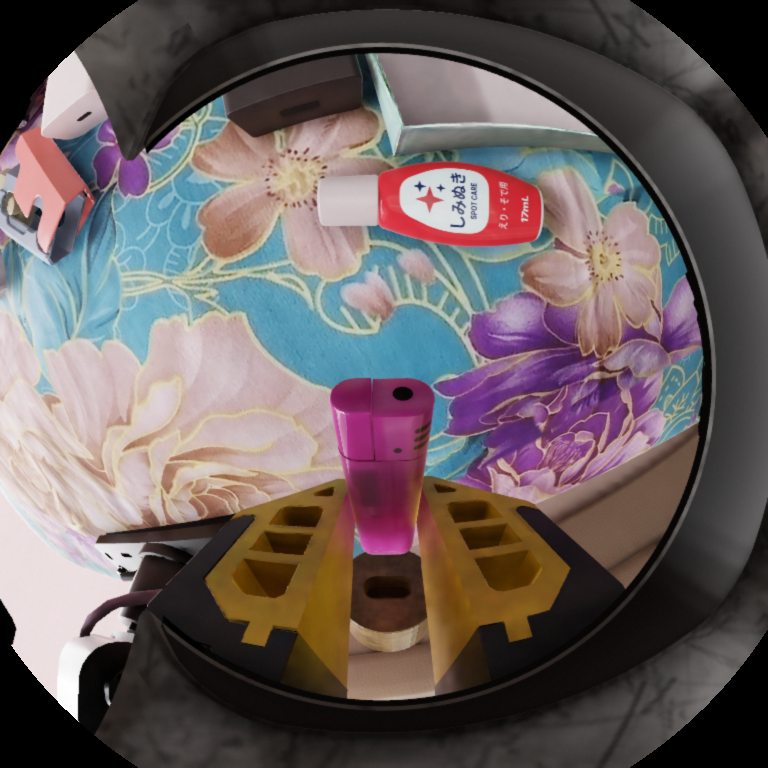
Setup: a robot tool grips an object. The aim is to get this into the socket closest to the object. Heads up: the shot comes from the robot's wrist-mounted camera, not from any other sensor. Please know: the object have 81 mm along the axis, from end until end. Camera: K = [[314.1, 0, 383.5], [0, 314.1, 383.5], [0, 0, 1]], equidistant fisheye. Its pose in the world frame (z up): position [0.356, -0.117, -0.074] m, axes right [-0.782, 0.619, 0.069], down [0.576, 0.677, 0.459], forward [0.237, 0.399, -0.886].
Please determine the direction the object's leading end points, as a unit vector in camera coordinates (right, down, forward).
[0.02, 0.75, 0.66]

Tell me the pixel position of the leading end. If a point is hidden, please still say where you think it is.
(386, 543)

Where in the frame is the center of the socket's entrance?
(387, 587)

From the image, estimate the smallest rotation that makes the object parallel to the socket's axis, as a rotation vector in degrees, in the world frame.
[11, -8, -1]

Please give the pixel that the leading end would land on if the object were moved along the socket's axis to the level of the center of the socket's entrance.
(387, 567)

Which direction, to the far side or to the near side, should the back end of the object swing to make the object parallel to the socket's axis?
Far side

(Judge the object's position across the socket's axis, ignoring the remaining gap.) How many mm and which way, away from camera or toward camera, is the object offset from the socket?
9.8 mm away from the camera.

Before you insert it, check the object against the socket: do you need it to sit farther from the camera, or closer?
Closer

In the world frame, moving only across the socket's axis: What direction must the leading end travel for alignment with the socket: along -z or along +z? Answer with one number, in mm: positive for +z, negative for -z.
9.8

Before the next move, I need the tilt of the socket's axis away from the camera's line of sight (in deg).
25°

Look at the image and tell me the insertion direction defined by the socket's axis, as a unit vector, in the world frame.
[0.60, 0.80, 0.00]

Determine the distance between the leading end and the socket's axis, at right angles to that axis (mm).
9.9 mm
